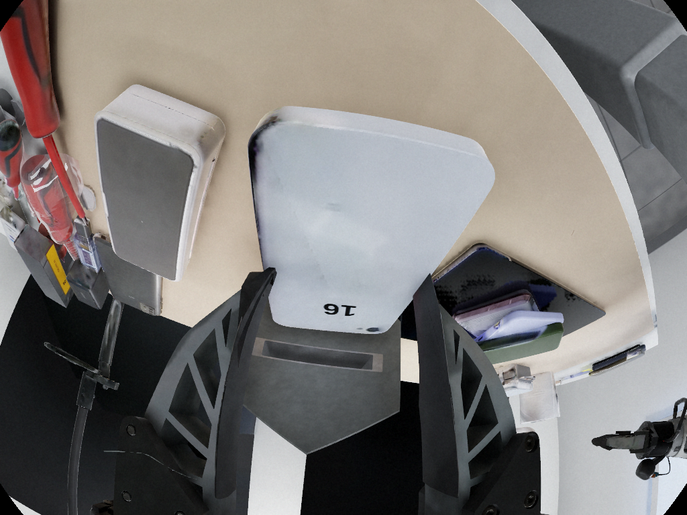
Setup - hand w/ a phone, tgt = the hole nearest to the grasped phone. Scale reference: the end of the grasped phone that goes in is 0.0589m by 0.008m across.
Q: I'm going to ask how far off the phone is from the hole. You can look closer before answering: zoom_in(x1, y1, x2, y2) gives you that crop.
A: zoom_in(140, 50, 550, 460)
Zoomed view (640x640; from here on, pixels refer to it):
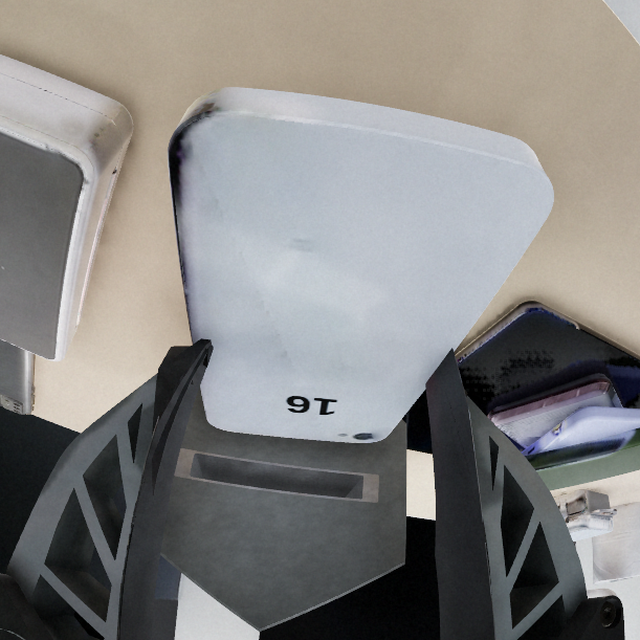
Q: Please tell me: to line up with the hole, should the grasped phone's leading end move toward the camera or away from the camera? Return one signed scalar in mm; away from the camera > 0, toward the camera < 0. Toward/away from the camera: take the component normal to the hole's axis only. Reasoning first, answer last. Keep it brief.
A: Leading end at (296, 427), hole at (277, 477)
Gap along the axis ≈ 9.2 mm
Pushed straight in, it lands at (293, 437)
Its miss has a component of 43.3 px away from the camera
Scale that way ≈ 2.68 px/mm
Offset = 43.3 / 2.68 = 16.2 mm
Answer: -16.2
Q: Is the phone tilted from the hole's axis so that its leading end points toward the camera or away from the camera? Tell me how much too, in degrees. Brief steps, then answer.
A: If it were straight, the phone would be seen about 22° from end-on
It's seen about 22° from end-on
Its back end leans 22 - 22 = 0°
Answer: 0 degrees
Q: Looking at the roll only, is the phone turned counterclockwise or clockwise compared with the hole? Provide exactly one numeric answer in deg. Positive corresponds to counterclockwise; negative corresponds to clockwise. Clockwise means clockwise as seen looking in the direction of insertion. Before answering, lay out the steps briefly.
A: Across its leading end, its midline runs from (221, 419) to (369, 433)
Matched to the hole, that would run from (221, 416) to (369, 436)
So it's rolled about 3° counterclockwise
Answer: 3
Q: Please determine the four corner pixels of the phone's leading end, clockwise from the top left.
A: (222, 409), (369, 423), (370, 444), (219, 430)
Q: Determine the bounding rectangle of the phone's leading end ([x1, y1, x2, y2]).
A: [219, 409, 370, 444]
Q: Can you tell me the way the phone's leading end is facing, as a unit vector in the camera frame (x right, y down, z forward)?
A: [-0.14, 0.56, 0.81]
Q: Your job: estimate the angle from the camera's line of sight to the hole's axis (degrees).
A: 15 degrees
